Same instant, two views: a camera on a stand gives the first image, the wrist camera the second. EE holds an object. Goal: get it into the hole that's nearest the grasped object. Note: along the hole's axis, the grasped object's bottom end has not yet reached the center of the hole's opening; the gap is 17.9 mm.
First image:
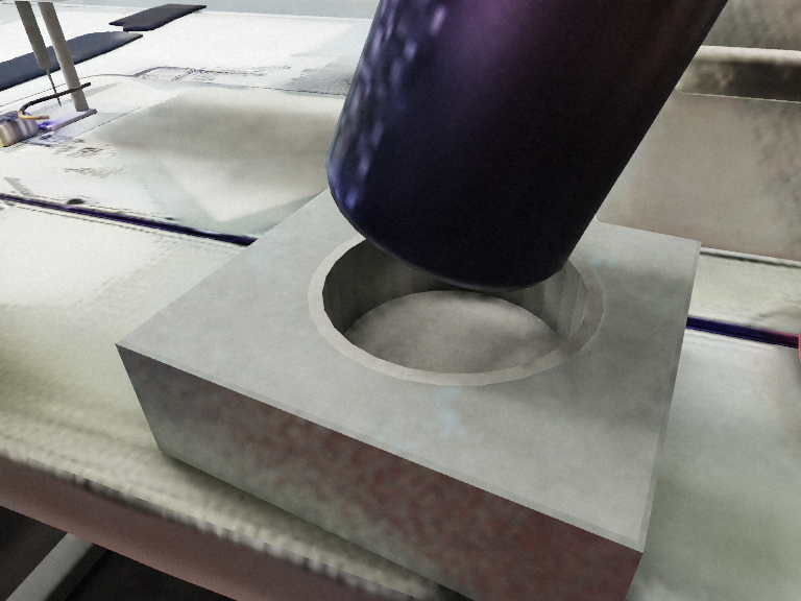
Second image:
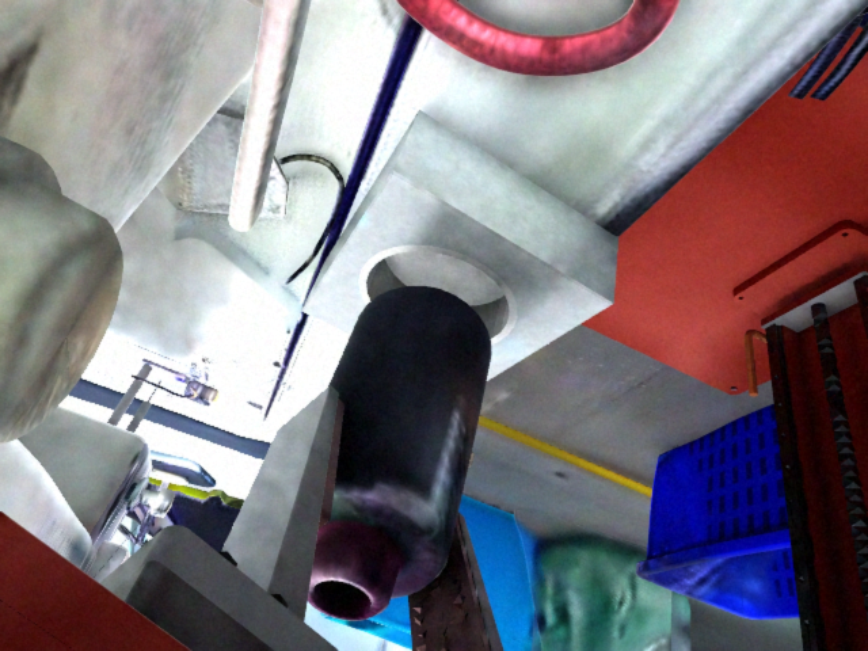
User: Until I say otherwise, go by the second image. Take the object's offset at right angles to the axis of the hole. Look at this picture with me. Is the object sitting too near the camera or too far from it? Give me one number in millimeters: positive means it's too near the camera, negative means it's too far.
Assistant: -2 mm
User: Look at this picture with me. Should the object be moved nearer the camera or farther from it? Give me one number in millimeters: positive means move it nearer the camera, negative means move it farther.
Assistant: +2 mm
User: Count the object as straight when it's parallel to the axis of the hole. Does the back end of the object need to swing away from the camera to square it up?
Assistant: Yes
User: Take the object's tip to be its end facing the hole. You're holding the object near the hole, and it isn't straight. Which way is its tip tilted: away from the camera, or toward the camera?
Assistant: away
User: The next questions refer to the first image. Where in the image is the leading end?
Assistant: [443, 211]
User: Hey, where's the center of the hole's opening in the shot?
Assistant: [452, 283]
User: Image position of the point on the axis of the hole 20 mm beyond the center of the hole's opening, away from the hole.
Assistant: [455, 204]
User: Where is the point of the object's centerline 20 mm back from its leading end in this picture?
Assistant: [484, 126]
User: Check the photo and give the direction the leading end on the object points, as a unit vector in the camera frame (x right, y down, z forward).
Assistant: [-0.35, 0.72, 0.60]
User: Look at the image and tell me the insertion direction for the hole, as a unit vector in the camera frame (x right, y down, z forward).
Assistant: [0.03, 0.81, 0.59]
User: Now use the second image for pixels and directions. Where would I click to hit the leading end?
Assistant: [423, 341]
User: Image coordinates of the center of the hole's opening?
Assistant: [436, 303]
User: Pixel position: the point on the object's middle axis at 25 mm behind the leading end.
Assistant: [411, 380]
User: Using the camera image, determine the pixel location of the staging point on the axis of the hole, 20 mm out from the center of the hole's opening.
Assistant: [424, 342]
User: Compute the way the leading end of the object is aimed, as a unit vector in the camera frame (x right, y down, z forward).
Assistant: [0.16, -0.53, 0.83]
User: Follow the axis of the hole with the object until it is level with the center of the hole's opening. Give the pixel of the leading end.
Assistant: [434, 306]
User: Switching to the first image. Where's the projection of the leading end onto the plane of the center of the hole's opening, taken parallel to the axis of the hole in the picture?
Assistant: [442, 281]
